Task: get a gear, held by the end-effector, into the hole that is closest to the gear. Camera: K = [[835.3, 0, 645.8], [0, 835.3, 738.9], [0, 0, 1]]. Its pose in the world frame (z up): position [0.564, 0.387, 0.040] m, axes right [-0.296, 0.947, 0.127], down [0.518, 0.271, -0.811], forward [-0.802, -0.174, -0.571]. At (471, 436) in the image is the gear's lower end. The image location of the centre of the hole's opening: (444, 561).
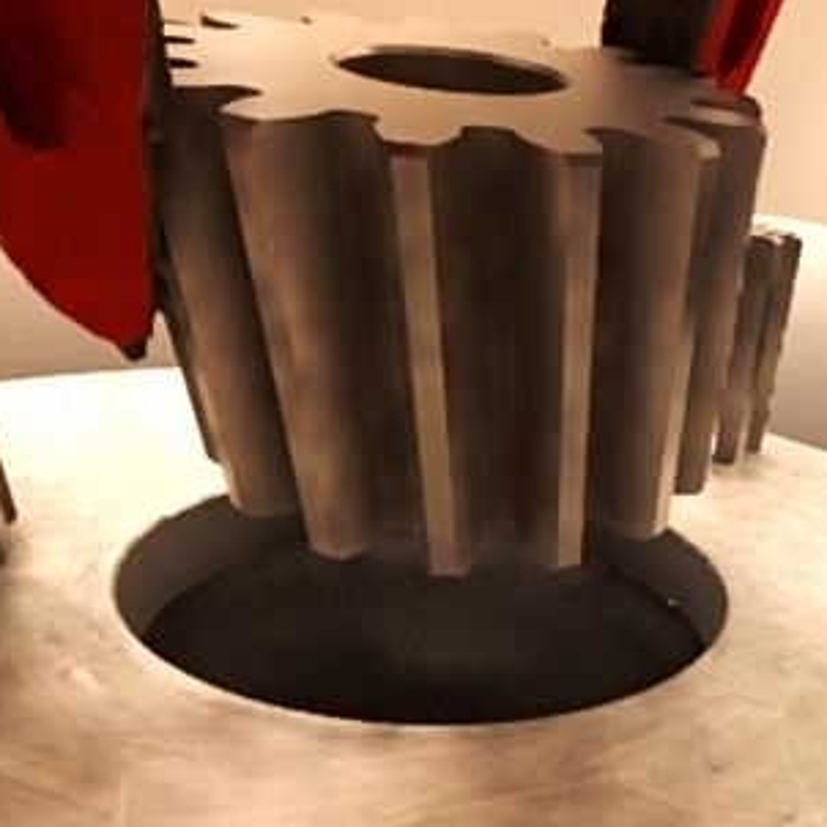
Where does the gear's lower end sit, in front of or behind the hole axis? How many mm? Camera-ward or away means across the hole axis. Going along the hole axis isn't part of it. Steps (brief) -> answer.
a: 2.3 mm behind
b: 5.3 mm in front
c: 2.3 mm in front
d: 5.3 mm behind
Lower end at (471, 436), hole at (444, 561)
Gap along the axis ≈ 9.5 mm
Pushed straight in, it lands at (470, 539)
Its miss has a component of 23.5 px away from the viewer
Scale that way ≈ 4.43 px/mm
Offset = 23.5 / 4.43 = 5.3 mm
Answer: d

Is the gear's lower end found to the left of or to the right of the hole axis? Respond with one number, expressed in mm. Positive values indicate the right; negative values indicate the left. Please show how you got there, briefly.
Lower end at (471, 436), hole at (444, 561)
Gap along the axis ≈ 9.5 mm
Pushed straight in, it lands at (470, 539)
Its miss has a component of 26.6 px to the right
Scale that way ≈ 11.2 px/mm
Offset = 26.6 / 11.2 = 2.4 mm
Answer: 2.4

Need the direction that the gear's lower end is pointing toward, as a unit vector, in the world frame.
[-0.19, -0.04, -0.98]

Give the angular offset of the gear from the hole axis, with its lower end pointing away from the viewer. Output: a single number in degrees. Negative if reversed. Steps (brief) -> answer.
If it were straight, the gear would be seen about 74° from end-on
It's seen about 63° from end-on
Its upper end leans 74 - 63 = 11° toward the viewer, so its lower end points away from the viewer
Answer: 11

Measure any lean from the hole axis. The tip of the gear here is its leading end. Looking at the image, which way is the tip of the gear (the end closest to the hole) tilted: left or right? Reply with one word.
right

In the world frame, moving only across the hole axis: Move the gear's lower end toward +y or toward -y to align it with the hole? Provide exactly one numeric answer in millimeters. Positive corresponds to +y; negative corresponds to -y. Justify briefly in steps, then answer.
Move to the right ≈ -2.4 mm, along [-0.47, 0.88, 0.00]
Move away from the viewer ≈ -5.3 mm, along [-0.88, -0.47, 0.00]
y: -2.4 × 0.88 + -5.3 × -0.47 = 0.4 mm
Answer: 0.4

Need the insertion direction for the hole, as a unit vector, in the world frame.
[0.00, 0.00, -1.00]

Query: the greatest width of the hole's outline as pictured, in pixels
613

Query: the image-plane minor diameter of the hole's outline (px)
256

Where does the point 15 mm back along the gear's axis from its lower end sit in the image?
(462, 247)

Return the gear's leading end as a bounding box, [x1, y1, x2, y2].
[209, 338, 707, 579]

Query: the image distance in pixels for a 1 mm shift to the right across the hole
11.6
